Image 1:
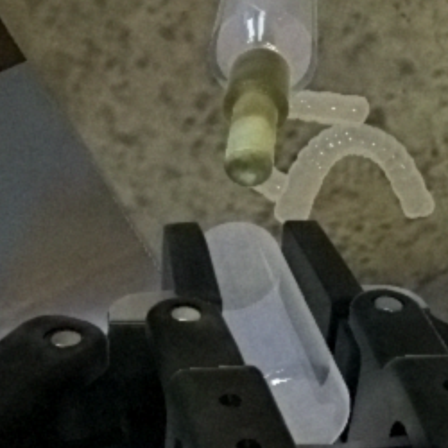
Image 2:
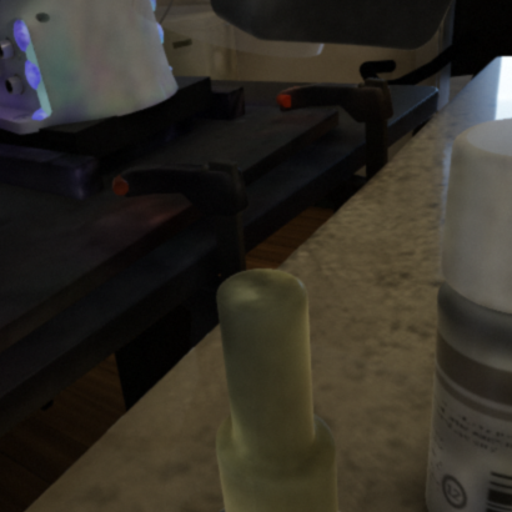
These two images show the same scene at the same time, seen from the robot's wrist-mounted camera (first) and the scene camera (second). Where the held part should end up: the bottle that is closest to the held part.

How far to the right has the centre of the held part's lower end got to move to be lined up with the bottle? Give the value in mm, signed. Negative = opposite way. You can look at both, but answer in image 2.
1.4
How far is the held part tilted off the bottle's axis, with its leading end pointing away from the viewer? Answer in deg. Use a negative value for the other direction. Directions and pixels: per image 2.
5
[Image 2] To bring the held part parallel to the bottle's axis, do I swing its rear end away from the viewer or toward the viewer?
Away
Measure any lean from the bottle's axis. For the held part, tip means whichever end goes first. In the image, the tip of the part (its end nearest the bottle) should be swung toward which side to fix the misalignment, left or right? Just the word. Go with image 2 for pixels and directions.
right
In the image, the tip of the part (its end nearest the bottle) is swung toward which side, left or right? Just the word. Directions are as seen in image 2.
left
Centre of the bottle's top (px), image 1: (248, 169)
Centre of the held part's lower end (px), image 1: (233, 267)
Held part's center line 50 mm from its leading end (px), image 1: (285, 402)
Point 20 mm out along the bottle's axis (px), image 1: (240, 219)
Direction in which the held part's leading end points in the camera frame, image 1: [-0.02, -0.37, 0.93]
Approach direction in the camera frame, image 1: [0.23, -0.60, 0.77]
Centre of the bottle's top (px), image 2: (260, 287)
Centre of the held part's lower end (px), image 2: (226, 24)
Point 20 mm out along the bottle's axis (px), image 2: (249, 145)
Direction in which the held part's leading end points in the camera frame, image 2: [-0.19, 0.82, 0.54]
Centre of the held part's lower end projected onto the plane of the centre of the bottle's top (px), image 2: (249, 291)
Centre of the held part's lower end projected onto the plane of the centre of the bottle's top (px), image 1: (247, 175)
